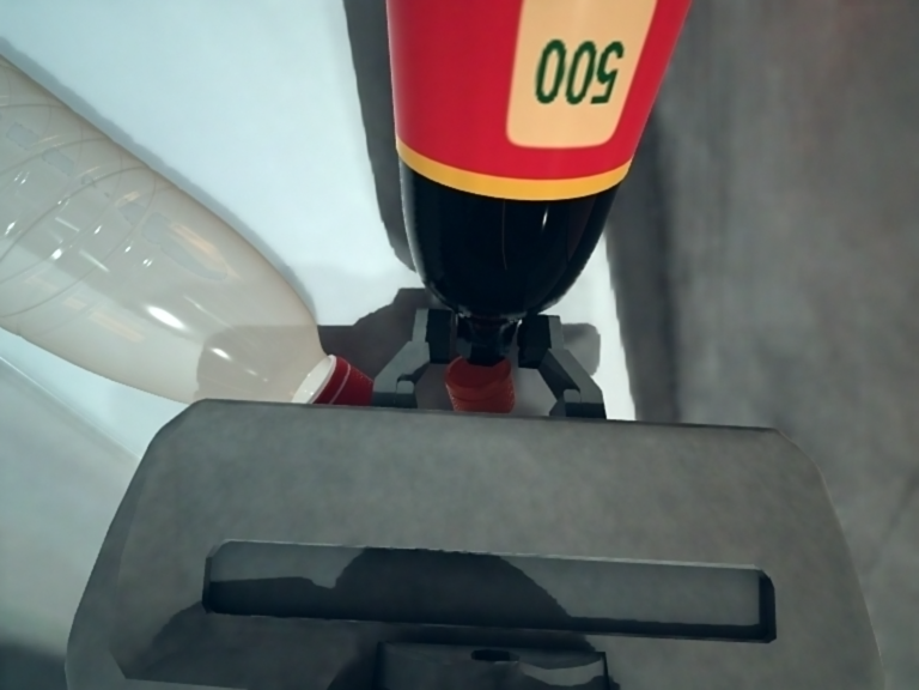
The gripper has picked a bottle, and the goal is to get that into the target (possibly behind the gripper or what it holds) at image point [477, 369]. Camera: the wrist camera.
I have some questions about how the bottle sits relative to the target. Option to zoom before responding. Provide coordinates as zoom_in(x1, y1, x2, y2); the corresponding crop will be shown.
zoom_in(310, 120, 590, 400)
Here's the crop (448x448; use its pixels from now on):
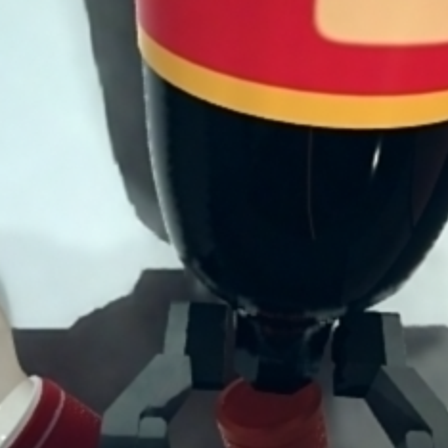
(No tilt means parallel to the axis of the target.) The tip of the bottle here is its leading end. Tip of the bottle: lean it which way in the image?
Right
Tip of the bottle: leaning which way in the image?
Left
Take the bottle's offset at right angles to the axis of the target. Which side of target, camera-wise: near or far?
Far.
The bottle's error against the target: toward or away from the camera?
Away
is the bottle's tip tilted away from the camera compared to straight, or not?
yes
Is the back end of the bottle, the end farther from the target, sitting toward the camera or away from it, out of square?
Toward the camera
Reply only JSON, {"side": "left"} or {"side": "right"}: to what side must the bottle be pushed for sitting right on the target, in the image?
{"side": "left"}
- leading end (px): [276, 361]
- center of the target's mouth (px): [267, 398]
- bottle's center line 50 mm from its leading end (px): [298, 209]
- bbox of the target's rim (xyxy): [223, 371, 313, 429]
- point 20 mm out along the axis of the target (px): [253, 338]
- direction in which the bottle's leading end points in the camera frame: [-0.05, 0.67, 0.74]
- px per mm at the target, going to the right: 3.6
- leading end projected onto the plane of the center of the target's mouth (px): [280, 379]
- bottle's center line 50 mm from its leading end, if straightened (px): [240, 188]
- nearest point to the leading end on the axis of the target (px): [263, 380]
